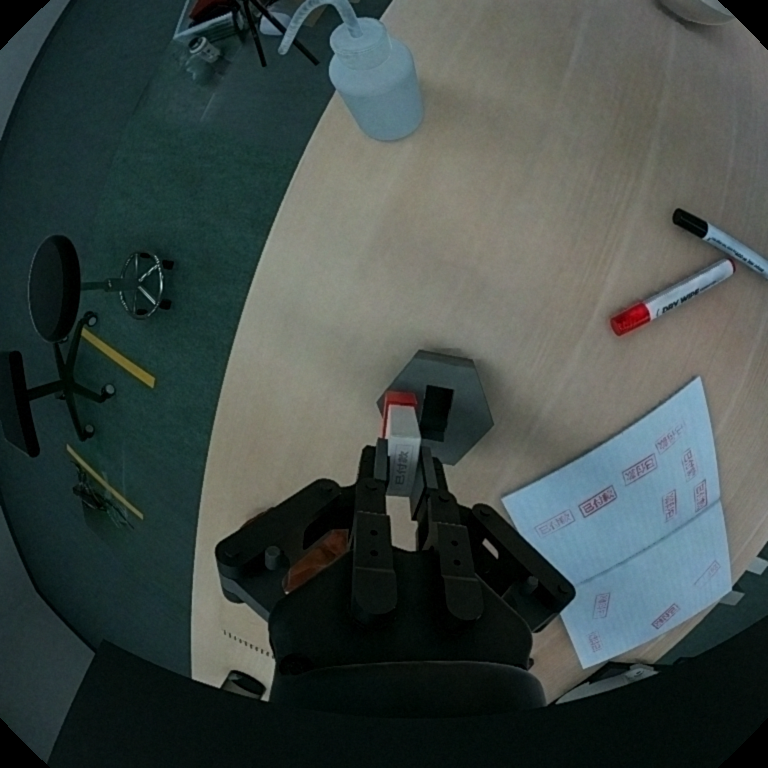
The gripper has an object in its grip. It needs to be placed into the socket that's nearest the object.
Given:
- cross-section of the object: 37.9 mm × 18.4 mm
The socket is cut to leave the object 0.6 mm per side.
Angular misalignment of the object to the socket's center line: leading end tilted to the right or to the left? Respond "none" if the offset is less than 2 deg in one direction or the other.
Left

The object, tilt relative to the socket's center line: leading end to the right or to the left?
Left

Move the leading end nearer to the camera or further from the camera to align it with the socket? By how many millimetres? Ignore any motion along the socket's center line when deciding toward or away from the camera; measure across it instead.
6.8 mm nearer

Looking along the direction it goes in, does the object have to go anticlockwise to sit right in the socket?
No

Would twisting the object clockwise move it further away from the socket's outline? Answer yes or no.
No

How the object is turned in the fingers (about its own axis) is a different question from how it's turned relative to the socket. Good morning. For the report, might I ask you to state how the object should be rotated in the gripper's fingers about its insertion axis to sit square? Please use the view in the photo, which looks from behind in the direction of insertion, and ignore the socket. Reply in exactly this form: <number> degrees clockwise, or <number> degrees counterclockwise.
6.3 degrees clockwise
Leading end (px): (397, 419)
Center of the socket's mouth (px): (435, 414)
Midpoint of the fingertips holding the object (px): (399, 463)
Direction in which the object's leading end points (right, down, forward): [0.00, -0.27, 0.96]
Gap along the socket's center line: 12.9 mm
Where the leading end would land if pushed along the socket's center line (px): (399, 413)
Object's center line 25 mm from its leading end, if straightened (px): (390, 433)
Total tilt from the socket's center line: 10.8 deg
